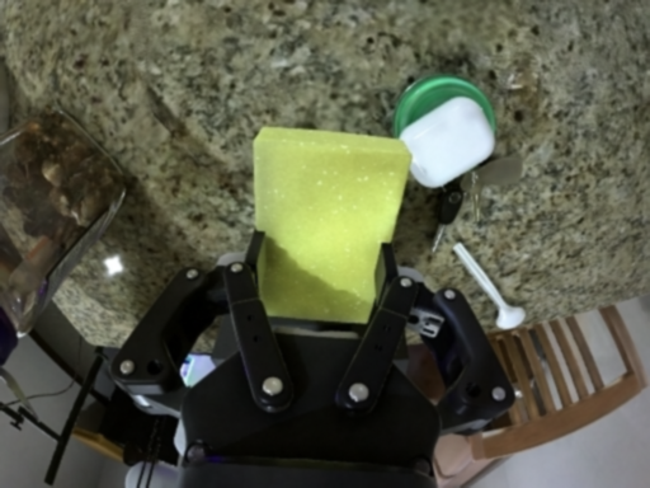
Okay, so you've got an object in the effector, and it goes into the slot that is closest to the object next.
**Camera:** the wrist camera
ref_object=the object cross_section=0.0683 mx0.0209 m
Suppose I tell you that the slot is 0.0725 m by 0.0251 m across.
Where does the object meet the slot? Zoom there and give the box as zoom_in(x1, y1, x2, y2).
zoom_in(130, 150, 450, 470)
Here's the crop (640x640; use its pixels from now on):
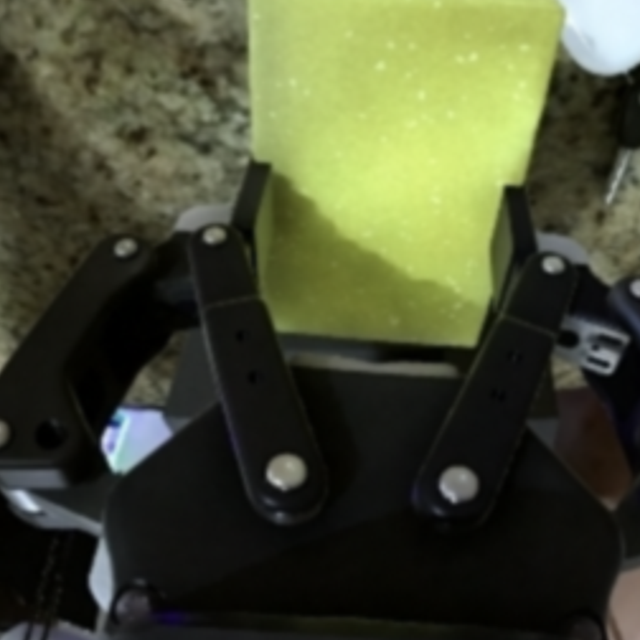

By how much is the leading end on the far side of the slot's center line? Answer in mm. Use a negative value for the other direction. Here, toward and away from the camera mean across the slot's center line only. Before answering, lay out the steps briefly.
Leading end at (372, 318), slot at (347, 375)
Gap along the axis ≈ 36.9 mm
Pushed straight in, it lands at (382, 383)
Its miss has a component of 13.1 px closer to the camera
Scale that way ≈ 2.14 px/mm
Offset = 13.1 / 2.14 = 6.1 mm
Answer: -6.1

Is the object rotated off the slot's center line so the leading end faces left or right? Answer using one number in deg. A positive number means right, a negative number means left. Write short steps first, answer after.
Leading end at (372, 318)
50 mm back along its center line: (384, 200)
If it were straight, that would be at (354, 198)
The difference has a component of 28.8 px right
At about 3.64 px/mm, that's 28.8 / 3.64 = 7.9 mm
Its rear end leans asin(7.9 / 50) = 9° that way, so its leading end points left
Answer: -9

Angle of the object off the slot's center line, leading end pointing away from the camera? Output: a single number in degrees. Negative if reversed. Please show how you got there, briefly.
Leading end at (372, 318)
50 mm back along its center line: (384, 200)
If it were straight, that would be at (354, 198)
The difference has a component of 6.0 px closer to the camera
At about 2.23 px/mm, that's 6.0 / 2.23 = 2.7 mm
Its rear end leans asin(2.7 / 50) = 3° that way, so its leading end points farther from the camera
Answer: 3

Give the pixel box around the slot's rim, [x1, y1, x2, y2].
[249, 348, 445, 402]

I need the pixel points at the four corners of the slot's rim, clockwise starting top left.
(261, 349), (444, 348), (445, 402), (249, 401)

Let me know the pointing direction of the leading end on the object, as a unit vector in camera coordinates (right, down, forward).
[-0.09, 0.78, 0.62]

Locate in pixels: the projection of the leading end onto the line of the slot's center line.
(333, 311)
